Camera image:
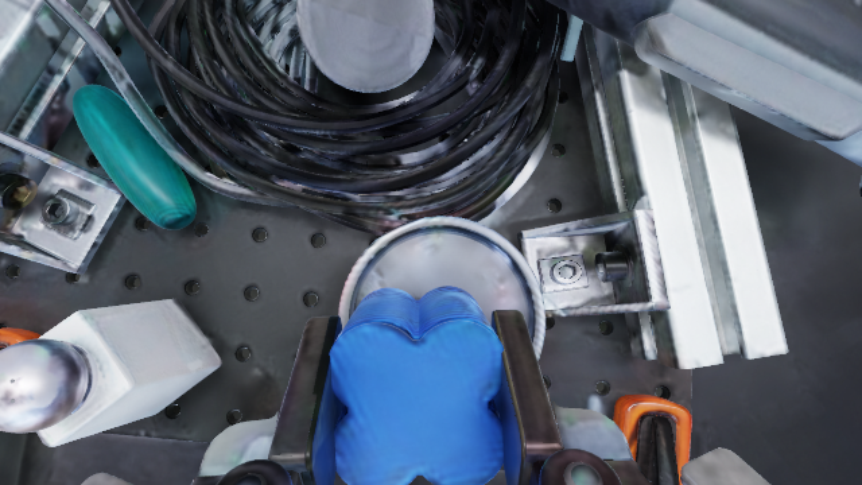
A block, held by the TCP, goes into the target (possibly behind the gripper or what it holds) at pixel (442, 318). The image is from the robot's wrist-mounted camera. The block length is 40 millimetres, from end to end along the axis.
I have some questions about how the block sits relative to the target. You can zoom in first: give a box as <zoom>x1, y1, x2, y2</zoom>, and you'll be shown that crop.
<zoom>260, 65, 680, 485</zoom>
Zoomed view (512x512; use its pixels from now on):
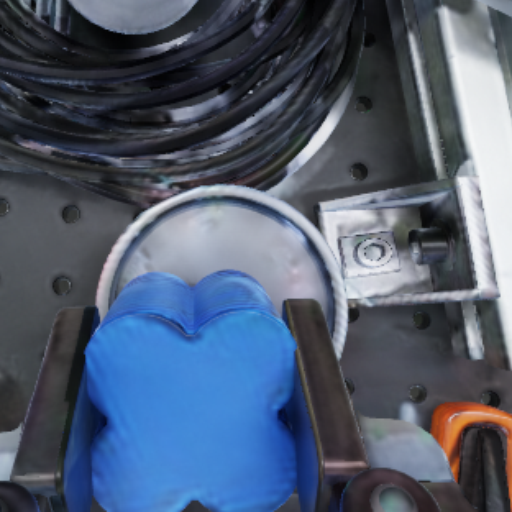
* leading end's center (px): [193, 346]
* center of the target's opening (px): [222, 309]
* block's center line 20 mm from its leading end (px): [193, 376]
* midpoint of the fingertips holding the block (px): [191, 335]
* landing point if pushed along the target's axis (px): [193, 342]
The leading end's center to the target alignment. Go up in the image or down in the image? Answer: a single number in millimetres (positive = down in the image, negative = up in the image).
-8.3
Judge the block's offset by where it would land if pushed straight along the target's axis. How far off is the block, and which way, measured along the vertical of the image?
8.3 mm toward the bottom
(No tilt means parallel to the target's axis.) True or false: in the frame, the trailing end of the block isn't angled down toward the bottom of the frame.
False
